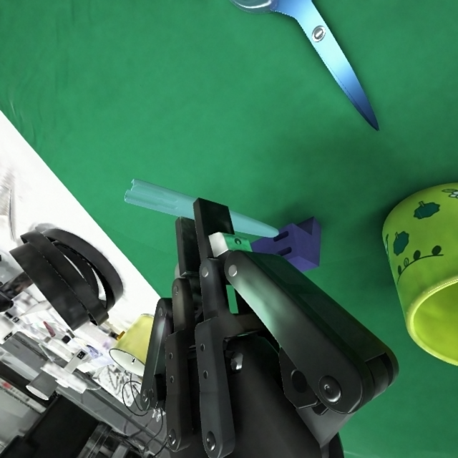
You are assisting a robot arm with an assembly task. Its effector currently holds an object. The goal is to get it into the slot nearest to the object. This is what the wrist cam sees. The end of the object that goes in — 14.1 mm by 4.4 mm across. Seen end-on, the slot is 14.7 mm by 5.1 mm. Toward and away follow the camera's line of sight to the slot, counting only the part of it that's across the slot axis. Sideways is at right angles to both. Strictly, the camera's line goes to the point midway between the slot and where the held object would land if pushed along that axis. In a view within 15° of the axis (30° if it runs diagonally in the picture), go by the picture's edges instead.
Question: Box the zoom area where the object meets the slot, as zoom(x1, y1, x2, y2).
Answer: zoom(200, 180, 300, 280)
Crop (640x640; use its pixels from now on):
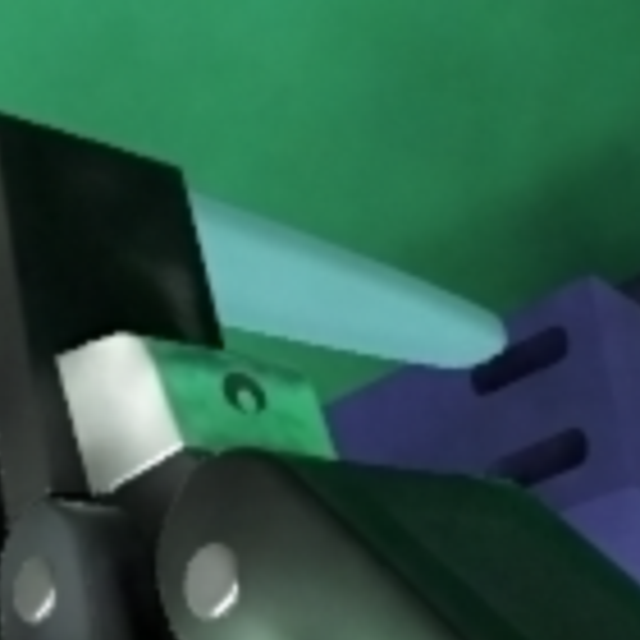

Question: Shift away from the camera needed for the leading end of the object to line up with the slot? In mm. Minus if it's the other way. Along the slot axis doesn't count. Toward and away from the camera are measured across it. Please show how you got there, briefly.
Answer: Leading end at (495, 348), slot at (518, 361)
Gap along the axis ≈ 4.0 mm
Pushed straight in, it lands at (514, 358)
Its miss has a component of 4.7 px away from the camera
Scale that way ≈ 6.06 px/mm
Offset = 4.7 / 6.06 = 0.8 mm
Answer: -0.8
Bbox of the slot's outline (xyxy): [470, 325, 568, 396]
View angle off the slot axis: 42 degrees
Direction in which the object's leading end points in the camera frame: [0.78, 0.21, 0.59]
